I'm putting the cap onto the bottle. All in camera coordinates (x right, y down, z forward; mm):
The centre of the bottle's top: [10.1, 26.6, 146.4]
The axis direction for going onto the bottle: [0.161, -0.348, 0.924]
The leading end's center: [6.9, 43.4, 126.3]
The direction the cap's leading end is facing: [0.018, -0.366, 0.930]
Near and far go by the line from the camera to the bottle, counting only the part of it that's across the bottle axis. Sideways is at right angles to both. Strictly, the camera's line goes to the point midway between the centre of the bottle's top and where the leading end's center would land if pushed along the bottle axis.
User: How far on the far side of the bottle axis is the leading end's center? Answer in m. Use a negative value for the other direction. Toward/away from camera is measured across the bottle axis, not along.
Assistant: 0.0085

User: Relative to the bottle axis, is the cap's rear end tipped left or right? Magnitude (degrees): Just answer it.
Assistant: Right, 8.3 degrees

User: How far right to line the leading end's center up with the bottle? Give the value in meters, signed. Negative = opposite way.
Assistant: -0.0019
